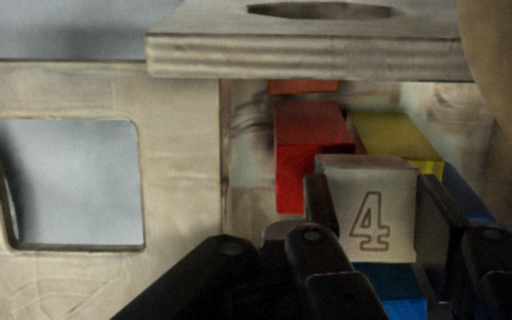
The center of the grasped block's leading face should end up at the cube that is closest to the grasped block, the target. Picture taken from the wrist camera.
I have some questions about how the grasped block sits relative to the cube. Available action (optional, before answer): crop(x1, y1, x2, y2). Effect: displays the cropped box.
crop(230, 60, 490, 320)
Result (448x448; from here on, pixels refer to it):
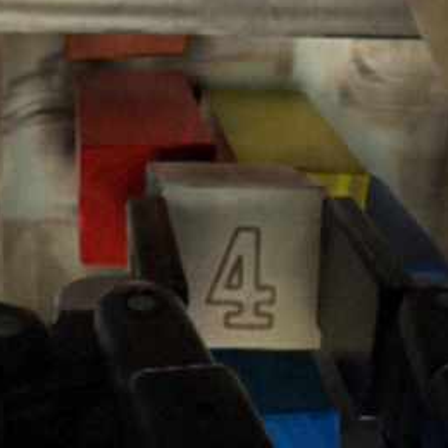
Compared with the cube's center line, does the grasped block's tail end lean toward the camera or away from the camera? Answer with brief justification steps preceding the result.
Leading end at (216, 234)
20 mm back along its center line: (233, 257)
If it were straight, that would be at (232, 281)
The difference has a component of 22.1 px toward the camera
At about 4.81 px/mm, that's 22.1 / 4.81 = 4.6 mm
Its tail end leans asin(4.6 / 20) = 13° that way, so its leading end points away from the camera
=> toward
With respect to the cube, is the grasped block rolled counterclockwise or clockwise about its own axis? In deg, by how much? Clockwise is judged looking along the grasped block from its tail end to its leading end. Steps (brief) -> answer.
Across its leading end, its midline runs from (144, 232) to (288, 235)
Matched to the cube, that would run from (143, 234) to (288, 233)
So it's rolled about 2° clockwise
=> clockwise, 2 degrees
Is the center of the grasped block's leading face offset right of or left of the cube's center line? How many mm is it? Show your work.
Leading end at (216, 234), cube at (146, 207)
Gap along the axis ≈ 12.2 mm
Pushed straight on, it lands at (207, 209)
Its miss has a component of 57.9 px right
Scale that way ≈ 4.69 px/mm
Offset = 57.9 / 4.69 = 12.3 mm
=> right, 12.3 mm
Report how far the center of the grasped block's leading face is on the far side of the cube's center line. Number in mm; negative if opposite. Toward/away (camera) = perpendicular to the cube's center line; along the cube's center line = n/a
4.1
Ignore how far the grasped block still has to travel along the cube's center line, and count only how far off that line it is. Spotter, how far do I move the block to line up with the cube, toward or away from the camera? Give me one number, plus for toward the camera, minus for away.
+4.1 mm
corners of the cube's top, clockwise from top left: (79, 145), (218, 144), (210, 266), (79, 267)
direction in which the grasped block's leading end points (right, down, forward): [0.02, -0.15, 0.99]
